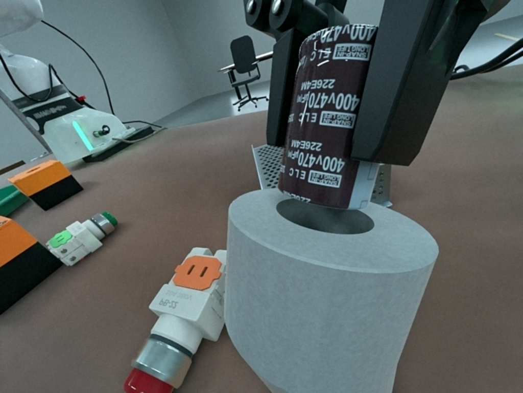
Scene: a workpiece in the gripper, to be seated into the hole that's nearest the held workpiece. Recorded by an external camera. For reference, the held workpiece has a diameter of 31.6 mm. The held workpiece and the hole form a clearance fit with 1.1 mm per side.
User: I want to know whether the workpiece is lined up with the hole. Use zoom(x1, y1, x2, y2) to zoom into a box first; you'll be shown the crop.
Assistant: zoom(190, 0, 490, 300)
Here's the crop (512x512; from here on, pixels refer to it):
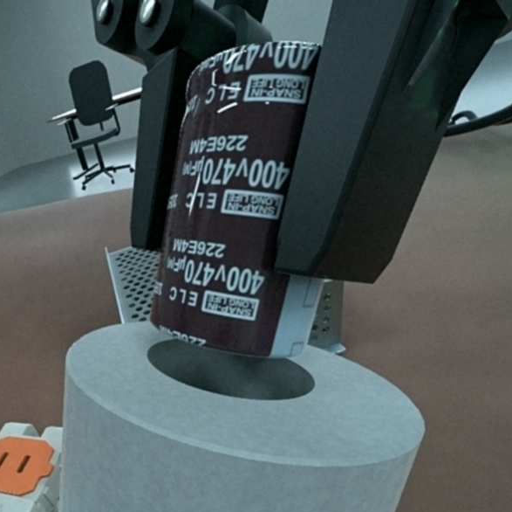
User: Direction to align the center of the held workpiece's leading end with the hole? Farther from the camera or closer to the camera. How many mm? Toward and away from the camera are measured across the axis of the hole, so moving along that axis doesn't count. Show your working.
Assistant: Leading end at (222, 334), hole at (226, 362)
Gap along the axis ≈ 5.6 mm
Pushed straight in, it lands at (218, 359)
Its miss has a component of 1.4 px farther from the camera
Scale that way ≈ 1.51 px/mm
Offset = 1.4 / 1.51 = 0.9 mm
=> 0.9 mm closer
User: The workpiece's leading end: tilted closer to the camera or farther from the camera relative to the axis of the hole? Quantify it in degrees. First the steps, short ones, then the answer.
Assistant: Leading end at (222, 334)
50 mm back along its center line: (281, 64)
If it were straight, that would be at (271, 56)
The difference has a component of 8.0 px farther from the camera
At about 2.5 px/mm, that's 8.0 / 2.5 = 3.2 mm
Its rear end leans asin(3.2 / 50) = 4° that way, so its leading end points closer to the camera
=> 4° closer
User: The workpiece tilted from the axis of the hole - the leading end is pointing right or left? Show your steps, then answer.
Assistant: Leading end at (222, 334)
50 mm back along its center line: (281, 64)
If it were straight, that would be at (271, 56)
The difference has a component of 11.1 px right
At about 6.08 px/mm, that's 11.1 / 6.08 = 1.8 mm
Its rear end leans asin(1.8 / 50) = 2° that way, so its leading end points left
=> left
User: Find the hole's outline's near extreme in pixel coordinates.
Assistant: (222, 394)
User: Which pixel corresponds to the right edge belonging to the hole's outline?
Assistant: (313, 379)
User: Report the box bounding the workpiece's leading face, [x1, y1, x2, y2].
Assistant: [148, 316, 304, 360]
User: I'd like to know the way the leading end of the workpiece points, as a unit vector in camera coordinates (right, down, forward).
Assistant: [-0.14, 0.96, 0.24]
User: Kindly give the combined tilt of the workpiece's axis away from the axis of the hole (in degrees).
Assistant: 4
